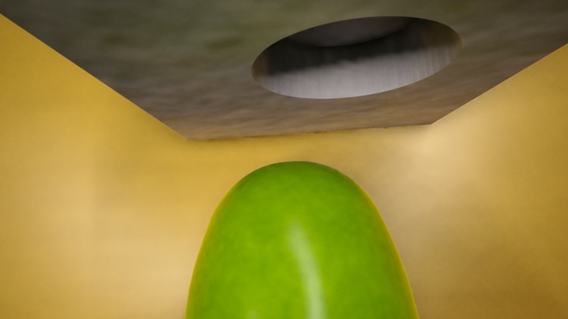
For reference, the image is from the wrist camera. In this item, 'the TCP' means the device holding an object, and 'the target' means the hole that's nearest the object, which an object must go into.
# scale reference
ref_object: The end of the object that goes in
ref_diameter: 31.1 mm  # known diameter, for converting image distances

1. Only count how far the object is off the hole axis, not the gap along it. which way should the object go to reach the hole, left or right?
right
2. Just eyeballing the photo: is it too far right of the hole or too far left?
It's too far left.
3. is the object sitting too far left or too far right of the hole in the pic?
too far left
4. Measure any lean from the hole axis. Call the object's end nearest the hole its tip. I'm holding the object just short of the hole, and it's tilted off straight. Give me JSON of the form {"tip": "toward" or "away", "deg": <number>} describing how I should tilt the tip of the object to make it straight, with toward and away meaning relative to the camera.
{"tip": "toward", "deg": 5}
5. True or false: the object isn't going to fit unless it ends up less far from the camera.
True
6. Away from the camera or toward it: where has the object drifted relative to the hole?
Away from it
